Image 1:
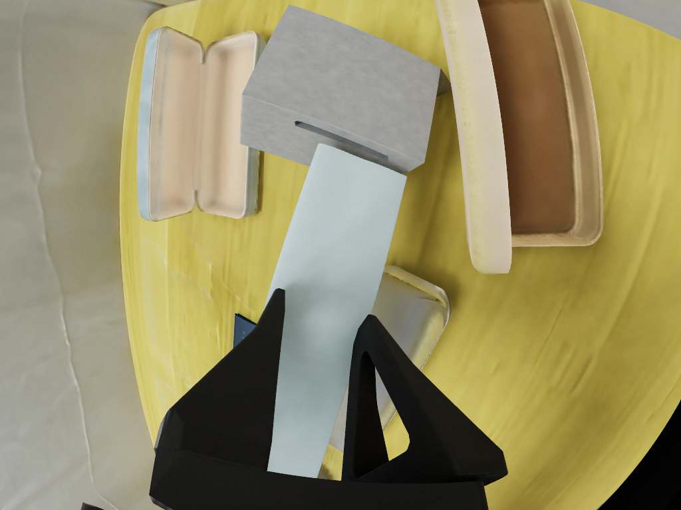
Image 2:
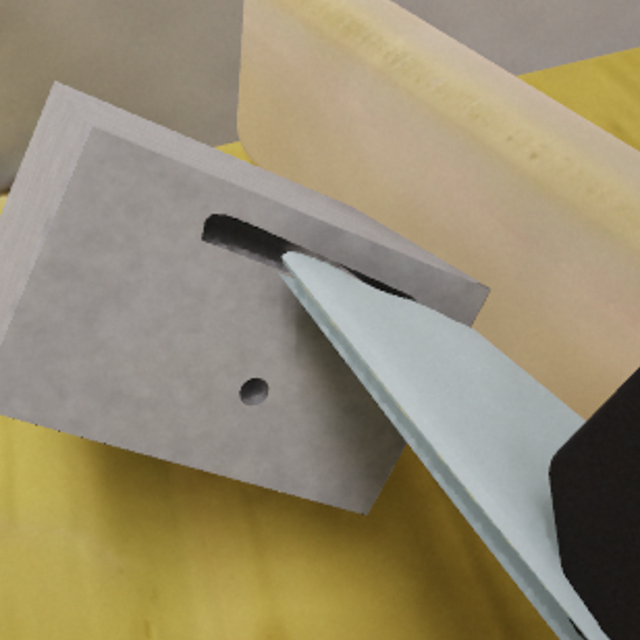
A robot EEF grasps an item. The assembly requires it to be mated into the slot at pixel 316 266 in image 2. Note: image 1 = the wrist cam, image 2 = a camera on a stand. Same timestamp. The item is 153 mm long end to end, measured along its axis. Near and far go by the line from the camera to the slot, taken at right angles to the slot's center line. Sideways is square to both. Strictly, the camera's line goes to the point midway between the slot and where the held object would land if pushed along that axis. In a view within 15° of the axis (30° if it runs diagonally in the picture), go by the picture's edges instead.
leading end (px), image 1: (365, 159)
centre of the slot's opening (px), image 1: (343, 140)
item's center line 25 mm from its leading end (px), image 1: (349, 214)
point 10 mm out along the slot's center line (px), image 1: (337, 160)
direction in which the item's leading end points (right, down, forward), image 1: [0.27, -0.96, 0.08]
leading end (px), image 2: (384, 297)
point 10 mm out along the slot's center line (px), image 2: (341, 287)
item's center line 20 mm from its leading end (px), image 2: (445, 357)
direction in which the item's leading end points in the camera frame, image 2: [-0.18, -0.36, 0.92]
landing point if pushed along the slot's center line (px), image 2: (369, 286)
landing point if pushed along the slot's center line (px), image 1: (368, 149)
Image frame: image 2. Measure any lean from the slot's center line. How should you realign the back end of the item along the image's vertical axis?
Tilt it up
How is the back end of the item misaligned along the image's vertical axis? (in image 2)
Tilted down
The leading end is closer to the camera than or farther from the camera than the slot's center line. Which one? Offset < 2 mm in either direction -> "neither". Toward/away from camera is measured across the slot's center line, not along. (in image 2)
farther
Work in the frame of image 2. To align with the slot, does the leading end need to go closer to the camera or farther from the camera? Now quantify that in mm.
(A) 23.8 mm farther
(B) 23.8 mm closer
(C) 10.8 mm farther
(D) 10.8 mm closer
D
